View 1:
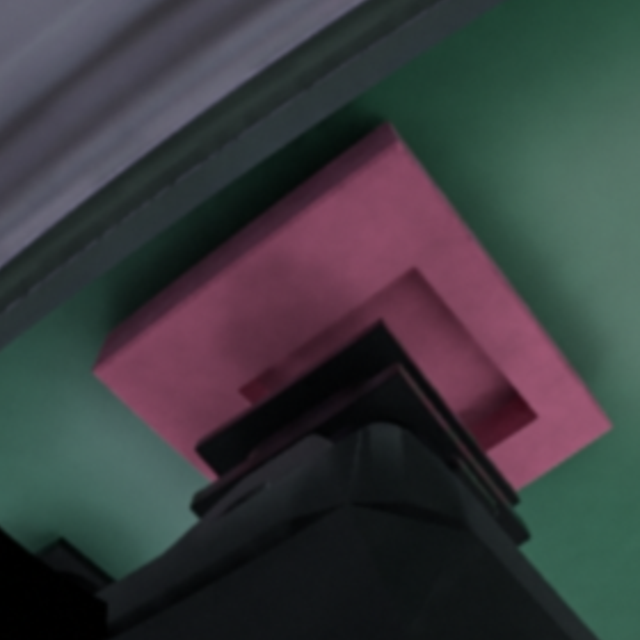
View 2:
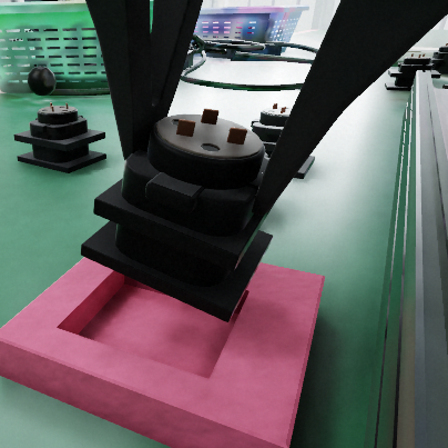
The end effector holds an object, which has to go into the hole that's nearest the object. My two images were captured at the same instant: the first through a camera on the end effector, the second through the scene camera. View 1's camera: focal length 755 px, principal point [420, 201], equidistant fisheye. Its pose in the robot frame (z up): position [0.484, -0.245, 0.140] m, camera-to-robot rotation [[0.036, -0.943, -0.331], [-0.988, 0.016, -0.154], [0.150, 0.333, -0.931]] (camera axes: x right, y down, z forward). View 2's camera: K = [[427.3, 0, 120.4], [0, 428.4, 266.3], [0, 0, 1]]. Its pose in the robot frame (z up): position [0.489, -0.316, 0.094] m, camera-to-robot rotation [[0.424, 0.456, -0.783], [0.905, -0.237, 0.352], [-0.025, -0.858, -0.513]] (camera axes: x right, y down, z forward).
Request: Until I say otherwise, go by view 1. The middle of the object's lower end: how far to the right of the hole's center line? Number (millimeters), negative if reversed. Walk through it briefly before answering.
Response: Leading end at [360, 471], hole at [394, 406]
Gap along the axis ≈ 17.4 mm
Pushed straight in, it lands at [353, 416]
Its miss has a component of 42.1 px to the left
Scale that way ≈ 4.99 px/mm
Offset = 42.1 / 4.99 = 8.4 mm
Answer: -8.4
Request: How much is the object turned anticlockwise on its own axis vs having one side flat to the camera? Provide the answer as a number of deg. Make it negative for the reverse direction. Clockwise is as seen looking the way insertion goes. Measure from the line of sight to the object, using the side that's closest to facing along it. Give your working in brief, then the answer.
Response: Across its leading end, its midline runs from [272, 525] to [453, 410]
Square to the camera, that would run from [247, 473] to [472, 465]
So it's rolled about 34° anticlockwise
Answer: 34
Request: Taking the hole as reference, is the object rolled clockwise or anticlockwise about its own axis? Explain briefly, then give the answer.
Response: Across its leading end, its midline runs from [272, 525] to [453, 410]
Matched to the hole, that would run from [274, 527] to [451, 407]
So it's rolled about 2° clockwise
Answer: clockwise
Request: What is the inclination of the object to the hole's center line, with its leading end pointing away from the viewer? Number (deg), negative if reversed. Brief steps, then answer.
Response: If it were straight, the object would be seen about 40° from end-on
It's seen about 29° from end-on
Its tail end leans 40 - 29 = 11° toward the viewer, so its leading end points away from the viewer
Answer: 11
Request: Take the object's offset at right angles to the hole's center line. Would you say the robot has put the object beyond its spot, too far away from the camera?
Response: Yes
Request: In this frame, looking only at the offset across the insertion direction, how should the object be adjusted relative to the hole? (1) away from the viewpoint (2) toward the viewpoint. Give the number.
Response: 2
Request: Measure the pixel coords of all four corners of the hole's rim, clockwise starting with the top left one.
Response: [236, 390], [414, 265], [539, 417], [377, 520]
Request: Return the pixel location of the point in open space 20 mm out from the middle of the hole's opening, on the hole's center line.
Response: [407, 469]
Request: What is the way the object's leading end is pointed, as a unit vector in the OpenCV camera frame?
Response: [-0.10, -0.15, 0.98]
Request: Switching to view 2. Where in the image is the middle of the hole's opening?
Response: [157, 308]
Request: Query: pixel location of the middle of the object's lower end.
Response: [180, 250]
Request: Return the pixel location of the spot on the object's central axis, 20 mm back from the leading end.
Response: [195, 190]
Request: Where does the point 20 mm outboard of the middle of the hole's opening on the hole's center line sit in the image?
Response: [159, 251]
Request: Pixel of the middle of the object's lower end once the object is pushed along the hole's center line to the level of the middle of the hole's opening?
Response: [177, 298]
